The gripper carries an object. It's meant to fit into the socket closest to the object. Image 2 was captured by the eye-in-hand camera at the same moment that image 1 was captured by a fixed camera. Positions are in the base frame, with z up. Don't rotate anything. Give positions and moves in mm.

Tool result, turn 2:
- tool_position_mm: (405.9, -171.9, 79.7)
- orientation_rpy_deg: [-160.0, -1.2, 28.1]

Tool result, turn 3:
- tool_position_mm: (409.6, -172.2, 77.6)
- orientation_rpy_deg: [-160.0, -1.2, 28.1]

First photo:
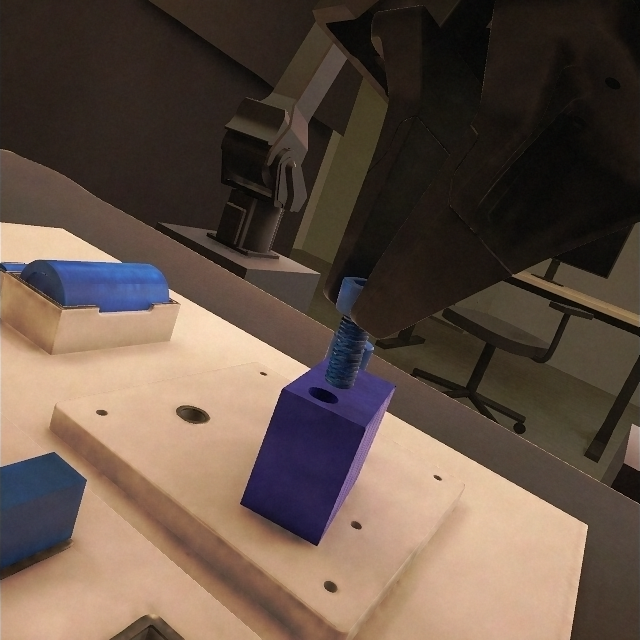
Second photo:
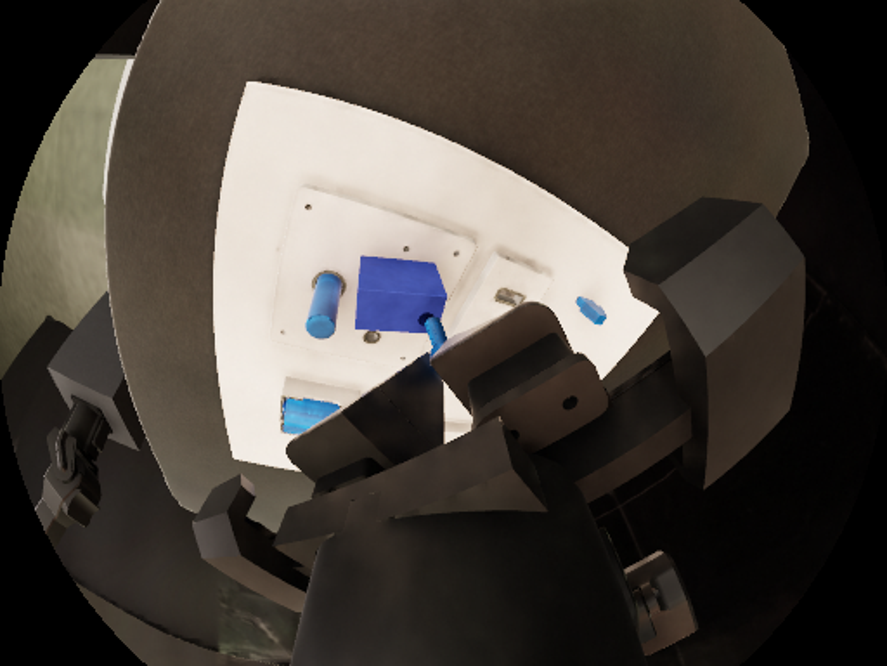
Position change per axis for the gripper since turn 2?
(3.7, -0.3, -2.1)
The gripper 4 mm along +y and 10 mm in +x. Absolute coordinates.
(419.6, -168.2, 77.6)
